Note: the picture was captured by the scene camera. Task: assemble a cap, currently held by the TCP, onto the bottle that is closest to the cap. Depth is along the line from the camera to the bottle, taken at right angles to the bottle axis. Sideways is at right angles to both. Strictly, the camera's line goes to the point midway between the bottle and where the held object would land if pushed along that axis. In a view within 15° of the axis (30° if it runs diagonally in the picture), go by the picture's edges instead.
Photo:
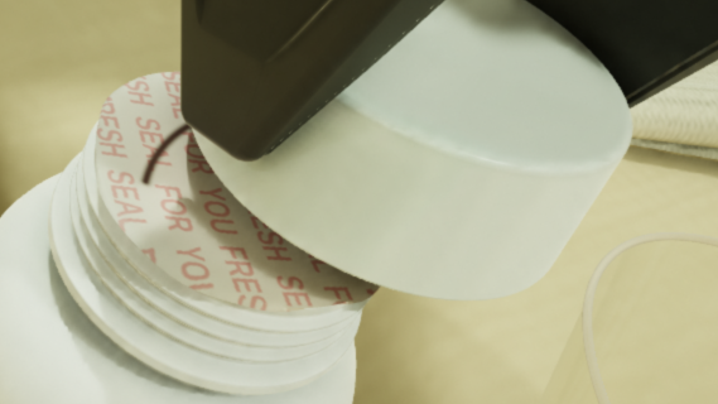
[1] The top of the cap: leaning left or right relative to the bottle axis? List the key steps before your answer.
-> Lower end at (374, 156)
10 mm back along its center line: (410, 85)
If it were straight, that would be at (417, 90)
The difference has a component of 8.0 px left
At about 9.38 px/mm, that's 8.0 / 9.38 = 0.9 mm
Its top leans asin(0.9 / 10) = 5° that way, so its lower end points right
Final answer: left
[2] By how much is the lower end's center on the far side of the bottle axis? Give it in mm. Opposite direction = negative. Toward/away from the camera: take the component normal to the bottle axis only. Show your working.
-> Lower end at (374, 156), bottle at (253, 180)
Gap along the axis ≈ 5.5 mm
Pushed straight on, it lands at (352, 189)
Its miss has a component of 44.0 px away from the camera
Scale that way ≈ 5.23 px/mm
Offset = 44.0 / 5.23 = 8.4 mm
Final answer: 8.4
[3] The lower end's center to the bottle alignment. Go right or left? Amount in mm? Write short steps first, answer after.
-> Lower end at (374, 156), bottle at (253, 180)
Gap along the axis ≈ 5.5 mm
Pushed straight on, it lands at (352, 189)
Its miss has a component of 89.3 px right
Scale that way ≈ 8.89 px/mm
Offset = 89.3 / 8.89 = 10.0 mm
Final answer: 10.0 mm left
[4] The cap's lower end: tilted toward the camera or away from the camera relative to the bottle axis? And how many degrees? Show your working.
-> If it were straight, the cap would be seen about 57° from end-on
It's seen about 59° from end-on
Its top leans 59 - 57 = 2° away from the camera, so its lower end points toward the camera
Final answer: 2 degrees toward
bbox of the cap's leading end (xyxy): [188, 44, 557, 302]
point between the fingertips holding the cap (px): (401, 131)
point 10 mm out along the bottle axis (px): (291, 115)
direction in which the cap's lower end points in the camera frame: [-0.31, 0.80, 0.52]
